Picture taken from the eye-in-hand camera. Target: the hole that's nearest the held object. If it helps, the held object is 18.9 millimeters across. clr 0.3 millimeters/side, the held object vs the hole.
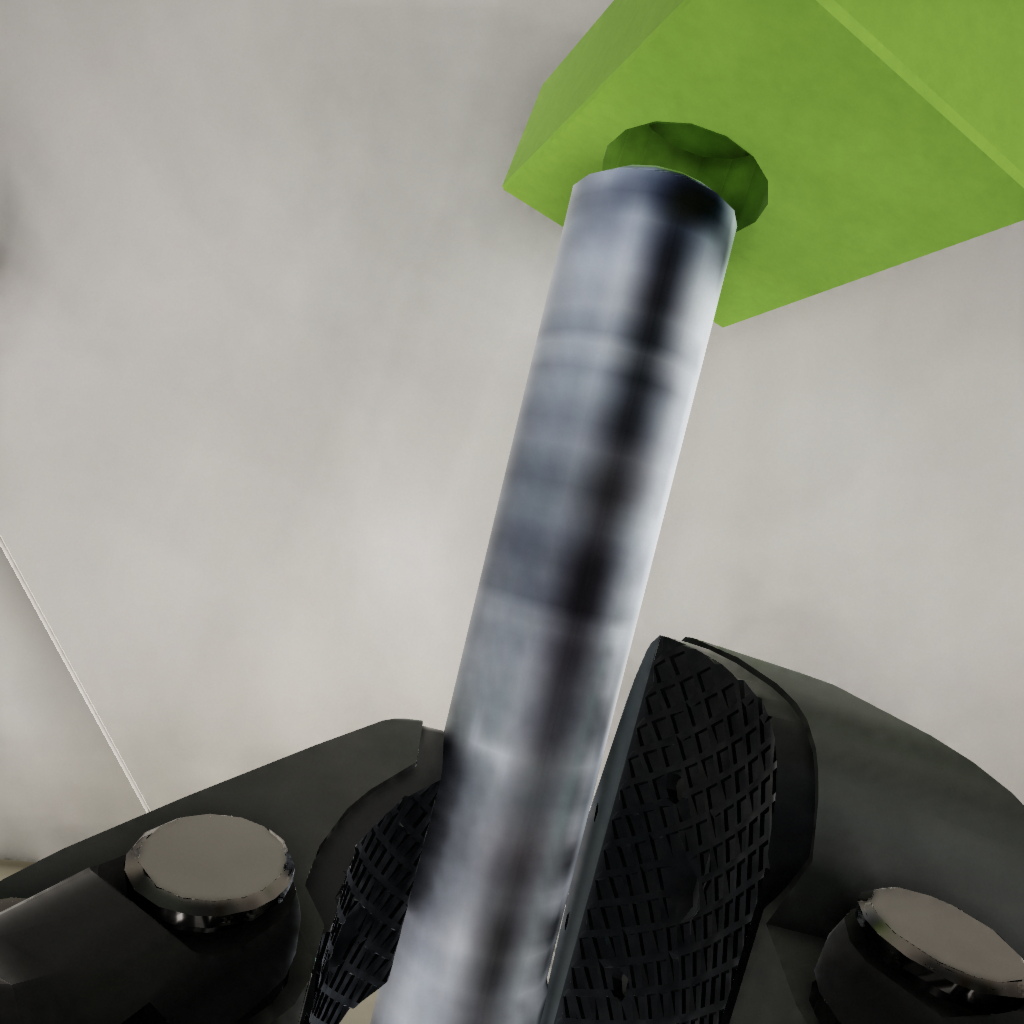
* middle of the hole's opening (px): (682, 184)
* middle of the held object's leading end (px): (656, 195)
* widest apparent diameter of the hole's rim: 169 px
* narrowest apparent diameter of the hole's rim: 108 px
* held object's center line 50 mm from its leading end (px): (551, 622)
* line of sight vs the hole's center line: 55°
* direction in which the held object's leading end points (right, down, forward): [0.24, -0.97, 0.02]
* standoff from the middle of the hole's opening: 3.5 mm
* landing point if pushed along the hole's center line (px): (665, 169)
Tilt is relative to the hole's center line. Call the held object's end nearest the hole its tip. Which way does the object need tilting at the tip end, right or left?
Right
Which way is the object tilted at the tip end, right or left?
Left
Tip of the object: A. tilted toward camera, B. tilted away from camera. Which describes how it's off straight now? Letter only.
A
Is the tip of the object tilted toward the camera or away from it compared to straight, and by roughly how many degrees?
Toward the camera, 9°
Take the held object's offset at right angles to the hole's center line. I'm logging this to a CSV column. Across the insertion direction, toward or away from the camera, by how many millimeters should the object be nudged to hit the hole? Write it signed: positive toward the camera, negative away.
-1.6
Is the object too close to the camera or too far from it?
Too close
